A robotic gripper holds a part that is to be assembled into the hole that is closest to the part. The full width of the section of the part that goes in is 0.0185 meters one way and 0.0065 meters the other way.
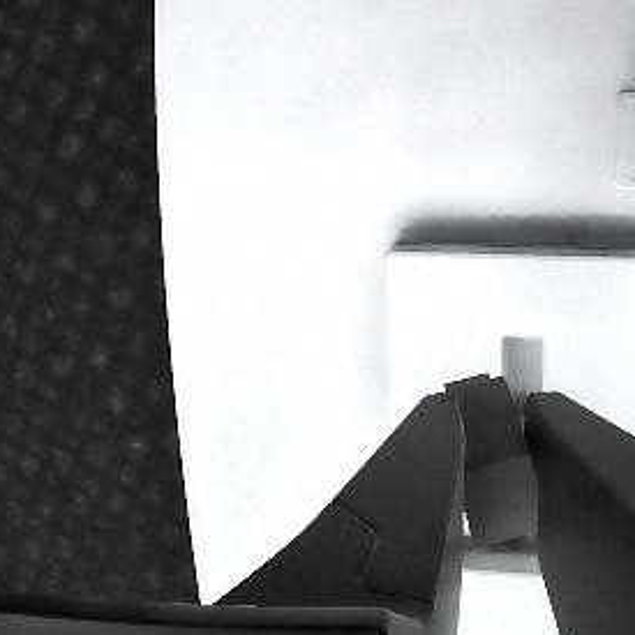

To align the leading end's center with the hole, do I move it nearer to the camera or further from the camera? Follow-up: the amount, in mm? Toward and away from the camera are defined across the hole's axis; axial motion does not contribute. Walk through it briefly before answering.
Leading end at (481, 437), hole at (521, 387)
Gap along the axis ≈ 36.2 mm
Pushed straight in, it lands at (507, 362)
Its miss has a component of 19.7 px nearer to the camera
Scale that way ≈ 5.12 px/mm
Offset = 19.7 / 5.12 = 3.8 mm
So: 3.8 mm further
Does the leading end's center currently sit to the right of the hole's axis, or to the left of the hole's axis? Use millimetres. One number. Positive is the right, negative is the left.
-3.9
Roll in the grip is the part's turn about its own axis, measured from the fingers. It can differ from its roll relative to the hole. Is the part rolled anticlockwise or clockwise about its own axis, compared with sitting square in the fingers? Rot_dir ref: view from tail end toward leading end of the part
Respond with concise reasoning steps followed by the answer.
Across its leading end, its midline runs from (459, 443) to (503, 432)
Square in the fingers, that would run from (458, 438) to (503, 437)
So it's rolled about 14° anticlockwise
So: Anticlockwise
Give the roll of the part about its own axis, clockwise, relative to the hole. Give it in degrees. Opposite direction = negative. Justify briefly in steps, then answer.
Across its leading end, its midline runs from (459, 443) to (503, 432)
Matched to the hole, that would run from (458, 438) to (503, 437)
So it's rolled about 15° anticlockwise
So: -15
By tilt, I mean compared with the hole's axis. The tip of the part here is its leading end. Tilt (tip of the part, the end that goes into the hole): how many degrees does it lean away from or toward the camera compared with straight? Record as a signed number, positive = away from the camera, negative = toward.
9°
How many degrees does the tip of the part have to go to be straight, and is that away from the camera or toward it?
9°, toward the camera
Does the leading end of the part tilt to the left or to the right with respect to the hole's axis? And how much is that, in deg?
11° left
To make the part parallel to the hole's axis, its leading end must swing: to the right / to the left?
Right
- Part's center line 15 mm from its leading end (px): (492, 471)
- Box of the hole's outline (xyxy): [500, 335, 543, 436]
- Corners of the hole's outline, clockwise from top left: (502, 335), (543, 337), (540, 436), (500, 434)
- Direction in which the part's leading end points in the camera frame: [-0.04, -0.09, 1.00]
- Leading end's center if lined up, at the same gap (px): (499, 468)
